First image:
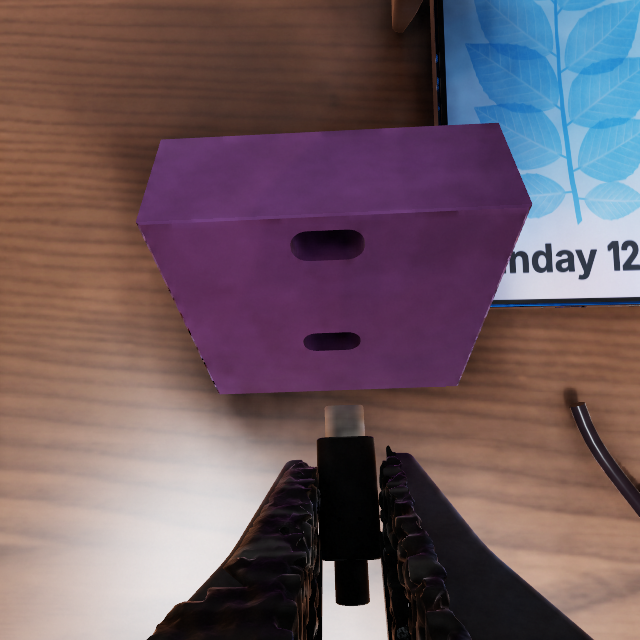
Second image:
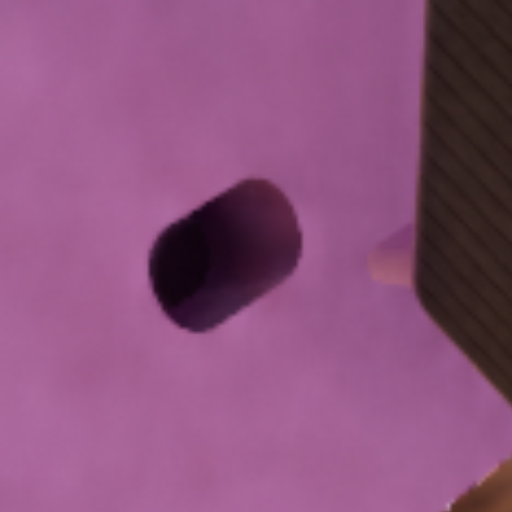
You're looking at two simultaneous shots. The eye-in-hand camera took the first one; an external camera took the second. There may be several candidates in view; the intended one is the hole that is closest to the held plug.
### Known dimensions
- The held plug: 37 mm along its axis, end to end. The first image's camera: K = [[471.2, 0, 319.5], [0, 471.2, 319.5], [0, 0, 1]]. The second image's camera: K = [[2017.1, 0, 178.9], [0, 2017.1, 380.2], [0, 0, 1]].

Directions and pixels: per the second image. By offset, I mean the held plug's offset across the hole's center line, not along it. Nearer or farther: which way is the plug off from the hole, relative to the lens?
Farther
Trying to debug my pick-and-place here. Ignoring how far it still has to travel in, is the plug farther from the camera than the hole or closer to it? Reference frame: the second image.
Farther
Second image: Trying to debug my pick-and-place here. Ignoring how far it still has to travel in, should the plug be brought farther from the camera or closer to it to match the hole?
Closer
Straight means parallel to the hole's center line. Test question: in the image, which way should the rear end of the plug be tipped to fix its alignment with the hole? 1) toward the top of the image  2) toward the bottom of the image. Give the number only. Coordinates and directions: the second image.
1
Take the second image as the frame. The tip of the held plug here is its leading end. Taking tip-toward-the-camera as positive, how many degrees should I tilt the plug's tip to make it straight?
-4.9 degrees
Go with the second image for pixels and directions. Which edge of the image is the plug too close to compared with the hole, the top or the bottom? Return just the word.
bottom
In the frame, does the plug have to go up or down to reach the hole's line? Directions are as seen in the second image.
It has to go up in the frame.
